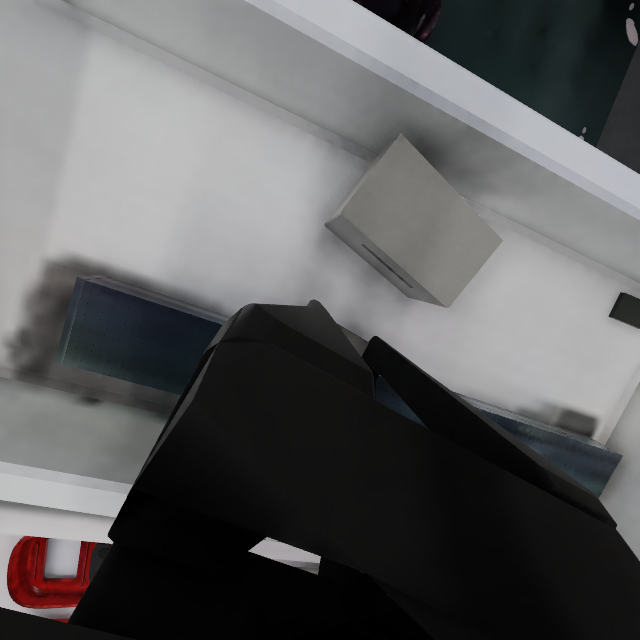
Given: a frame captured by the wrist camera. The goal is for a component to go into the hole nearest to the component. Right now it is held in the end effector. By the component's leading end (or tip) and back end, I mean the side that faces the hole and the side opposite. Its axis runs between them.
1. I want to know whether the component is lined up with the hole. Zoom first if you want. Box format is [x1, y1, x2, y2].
[280, 210, 440, 370]
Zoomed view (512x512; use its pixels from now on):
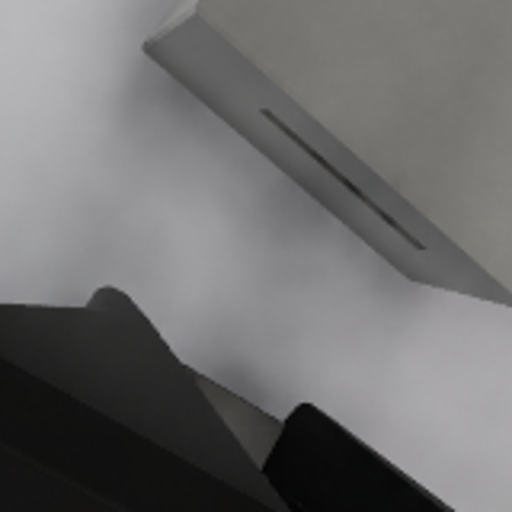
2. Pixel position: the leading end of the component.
[194, 370]
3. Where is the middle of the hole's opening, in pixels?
[345, 181]
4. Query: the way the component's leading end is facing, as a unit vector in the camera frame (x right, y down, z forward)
[0.50, -0.86, 0.07]
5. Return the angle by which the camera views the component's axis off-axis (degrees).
85°
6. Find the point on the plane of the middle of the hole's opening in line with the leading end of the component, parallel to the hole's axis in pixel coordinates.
[346, 177]
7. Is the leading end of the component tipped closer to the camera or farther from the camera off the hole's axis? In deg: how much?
farther, 7°
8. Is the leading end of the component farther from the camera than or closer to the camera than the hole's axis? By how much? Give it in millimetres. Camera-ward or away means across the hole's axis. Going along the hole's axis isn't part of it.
closer, 2.5 mm
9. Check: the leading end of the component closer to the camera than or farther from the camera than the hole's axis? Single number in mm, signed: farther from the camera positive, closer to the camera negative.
-2.5
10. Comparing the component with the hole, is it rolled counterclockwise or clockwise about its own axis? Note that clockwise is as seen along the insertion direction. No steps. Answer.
counterclockwise
